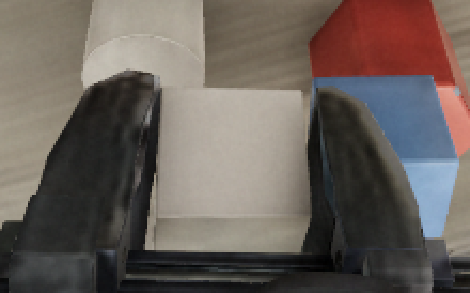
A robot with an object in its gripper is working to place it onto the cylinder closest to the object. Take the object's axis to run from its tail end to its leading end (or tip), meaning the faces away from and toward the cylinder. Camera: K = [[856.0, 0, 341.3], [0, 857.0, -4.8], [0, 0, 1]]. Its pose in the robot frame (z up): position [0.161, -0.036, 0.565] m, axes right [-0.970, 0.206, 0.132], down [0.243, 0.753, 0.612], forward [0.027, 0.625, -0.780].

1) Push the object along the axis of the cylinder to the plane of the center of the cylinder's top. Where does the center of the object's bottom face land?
[218, 83]

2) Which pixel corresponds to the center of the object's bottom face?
[220, 168]

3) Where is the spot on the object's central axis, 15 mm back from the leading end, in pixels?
[221, 228]

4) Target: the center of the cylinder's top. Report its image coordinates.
[144, 79]

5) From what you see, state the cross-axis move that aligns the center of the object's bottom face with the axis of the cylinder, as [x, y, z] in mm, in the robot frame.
[17.1, -7.3, 0.0]

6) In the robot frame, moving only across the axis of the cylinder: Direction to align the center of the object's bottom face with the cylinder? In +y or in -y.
-y

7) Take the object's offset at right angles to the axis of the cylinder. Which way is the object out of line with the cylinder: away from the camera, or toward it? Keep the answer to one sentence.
It is out of line away from the camera.

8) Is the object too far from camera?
Yes

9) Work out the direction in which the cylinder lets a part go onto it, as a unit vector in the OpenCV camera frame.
[-0.13, -0.61, 0.78]

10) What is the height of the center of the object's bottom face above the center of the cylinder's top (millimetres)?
28.2 mm

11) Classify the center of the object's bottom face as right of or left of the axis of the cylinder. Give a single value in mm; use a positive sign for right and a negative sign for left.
18.5

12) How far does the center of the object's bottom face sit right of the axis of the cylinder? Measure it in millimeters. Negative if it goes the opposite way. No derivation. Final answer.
18.5

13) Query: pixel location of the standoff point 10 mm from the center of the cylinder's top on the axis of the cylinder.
[142, 108]

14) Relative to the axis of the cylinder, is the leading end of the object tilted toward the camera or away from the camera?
Toward

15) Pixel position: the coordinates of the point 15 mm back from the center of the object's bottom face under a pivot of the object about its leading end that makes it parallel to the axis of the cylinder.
[222, 221]

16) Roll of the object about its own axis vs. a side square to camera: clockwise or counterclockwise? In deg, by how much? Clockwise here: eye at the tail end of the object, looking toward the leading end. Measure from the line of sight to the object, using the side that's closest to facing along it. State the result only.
Clockwise, 5 degrees

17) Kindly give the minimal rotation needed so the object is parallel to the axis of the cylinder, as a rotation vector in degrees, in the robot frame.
[9, -3, 0]

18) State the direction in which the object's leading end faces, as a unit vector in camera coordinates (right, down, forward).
[-0.10, -0.74, 0.67]
